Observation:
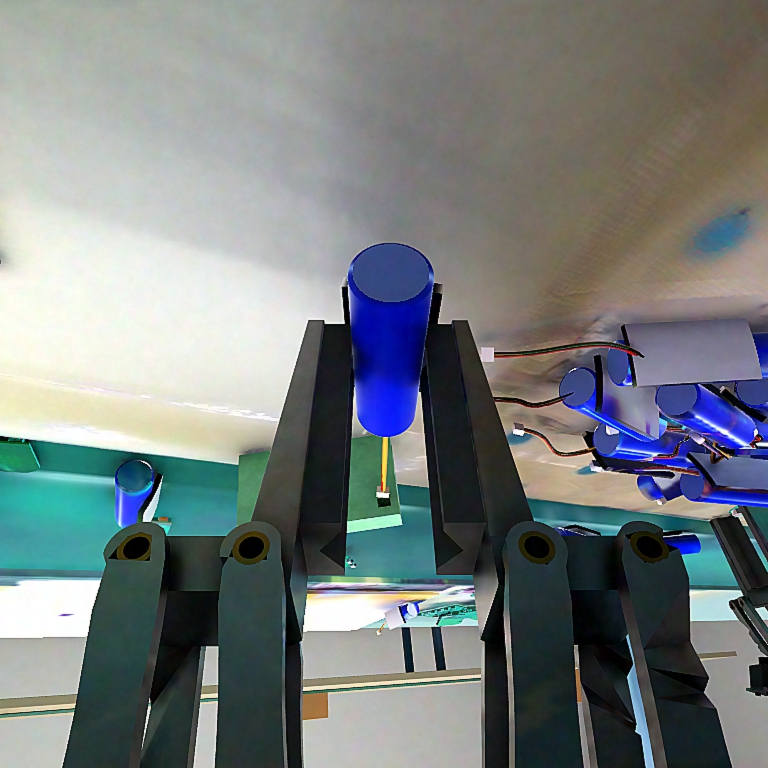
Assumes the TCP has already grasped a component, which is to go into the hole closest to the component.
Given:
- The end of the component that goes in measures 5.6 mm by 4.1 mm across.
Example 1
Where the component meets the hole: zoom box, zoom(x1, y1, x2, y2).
zoom(340, 450, 440, 550)
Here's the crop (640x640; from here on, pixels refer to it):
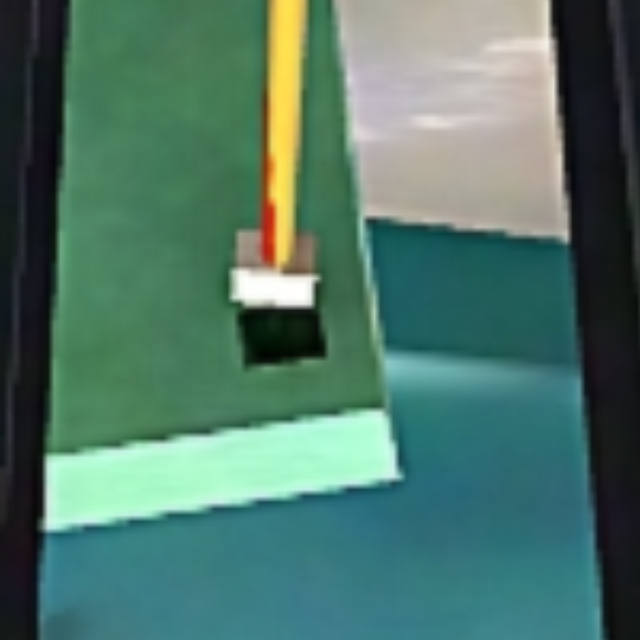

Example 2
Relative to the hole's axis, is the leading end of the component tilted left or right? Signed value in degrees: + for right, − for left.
-6

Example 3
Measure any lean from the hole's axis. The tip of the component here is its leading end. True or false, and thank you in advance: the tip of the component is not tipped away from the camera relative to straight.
False

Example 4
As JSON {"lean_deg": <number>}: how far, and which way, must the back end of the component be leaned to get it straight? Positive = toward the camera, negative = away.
{"lean_deg": -3}
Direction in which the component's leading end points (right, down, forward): [-0.01, 0.51, 0.86]

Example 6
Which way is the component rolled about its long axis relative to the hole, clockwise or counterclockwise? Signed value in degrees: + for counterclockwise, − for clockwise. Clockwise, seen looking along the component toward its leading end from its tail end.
-10

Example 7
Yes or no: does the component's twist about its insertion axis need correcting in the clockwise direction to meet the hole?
No
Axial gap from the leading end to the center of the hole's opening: 20 mm
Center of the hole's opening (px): (281, 332)
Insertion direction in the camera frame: [0.10, 0.52, 0.85]
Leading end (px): (274, 280)
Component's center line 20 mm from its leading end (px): (278, 181)

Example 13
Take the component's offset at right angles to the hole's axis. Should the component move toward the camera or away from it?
away
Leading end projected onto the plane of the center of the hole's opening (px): (301, 370)
